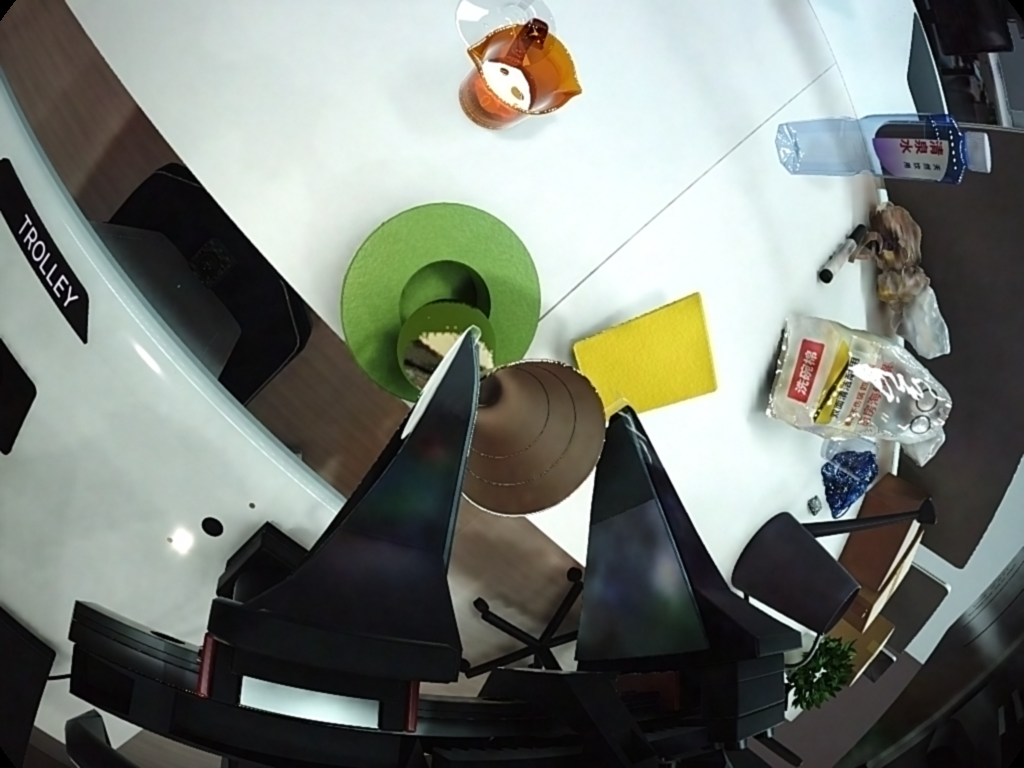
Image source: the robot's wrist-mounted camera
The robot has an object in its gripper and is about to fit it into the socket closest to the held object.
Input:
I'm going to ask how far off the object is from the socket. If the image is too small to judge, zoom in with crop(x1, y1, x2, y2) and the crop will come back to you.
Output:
crop(290, 160, 670, 540)
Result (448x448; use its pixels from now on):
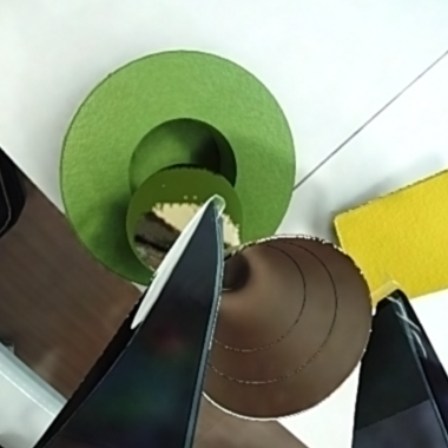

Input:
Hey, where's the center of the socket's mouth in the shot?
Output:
x=183, y=173

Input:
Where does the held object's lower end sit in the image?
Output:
x=185, y=222

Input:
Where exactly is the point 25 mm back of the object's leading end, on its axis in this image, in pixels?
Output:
x=196, y=234

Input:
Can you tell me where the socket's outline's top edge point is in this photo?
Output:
x=182, y=118

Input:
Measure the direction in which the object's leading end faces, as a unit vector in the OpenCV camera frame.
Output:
[-0.31, -0.27, 0.91]

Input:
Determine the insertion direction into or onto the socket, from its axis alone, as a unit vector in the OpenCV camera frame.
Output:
[-0.36, -0.31, 0.88]

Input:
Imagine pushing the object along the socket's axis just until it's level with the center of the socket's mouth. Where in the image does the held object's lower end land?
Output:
x=173, y=210

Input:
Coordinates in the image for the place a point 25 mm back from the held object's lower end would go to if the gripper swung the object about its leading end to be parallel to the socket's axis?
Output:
x=199, y=237

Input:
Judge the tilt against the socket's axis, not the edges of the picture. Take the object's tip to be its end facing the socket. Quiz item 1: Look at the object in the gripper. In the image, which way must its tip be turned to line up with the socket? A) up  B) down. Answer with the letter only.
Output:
A

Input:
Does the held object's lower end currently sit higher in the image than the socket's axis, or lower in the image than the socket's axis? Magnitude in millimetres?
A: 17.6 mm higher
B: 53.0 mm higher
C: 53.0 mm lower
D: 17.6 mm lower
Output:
D

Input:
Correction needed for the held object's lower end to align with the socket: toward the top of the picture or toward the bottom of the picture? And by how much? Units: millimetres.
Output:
Up, 17.6 mm

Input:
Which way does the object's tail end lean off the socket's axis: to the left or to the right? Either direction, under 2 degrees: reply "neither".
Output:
Left

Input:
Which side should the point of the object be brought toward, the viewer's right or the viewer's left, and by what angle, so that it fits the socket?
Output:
The viewer's left, 3°
